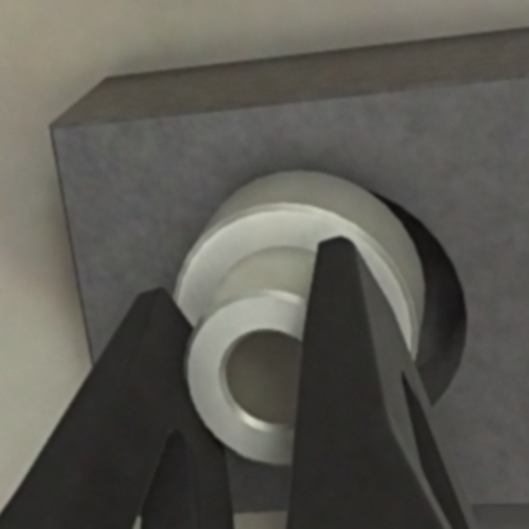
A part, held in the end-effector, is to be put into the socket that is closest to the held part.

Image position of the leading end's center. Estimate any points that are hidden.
(308, 283)
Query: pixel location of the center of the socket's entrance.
(331, 311)
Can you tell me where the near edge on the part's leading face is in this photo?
(343, 179)
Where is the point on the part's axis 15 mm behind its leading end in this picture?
(288, 335)
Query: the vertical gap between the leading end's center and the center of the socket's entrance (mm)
2.0
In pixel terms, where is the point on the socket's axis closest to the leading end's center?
(329, 318)
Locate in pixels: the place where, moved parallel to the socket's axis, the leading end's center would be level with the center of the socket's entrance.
(310, 277)
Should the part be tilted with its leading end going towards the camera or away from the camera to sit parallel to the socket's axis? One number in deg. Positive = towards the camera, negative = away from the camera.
0
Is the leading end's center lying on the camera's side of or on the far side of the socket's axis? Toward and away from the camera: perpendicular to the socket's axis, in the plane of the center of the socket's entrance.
camera's side
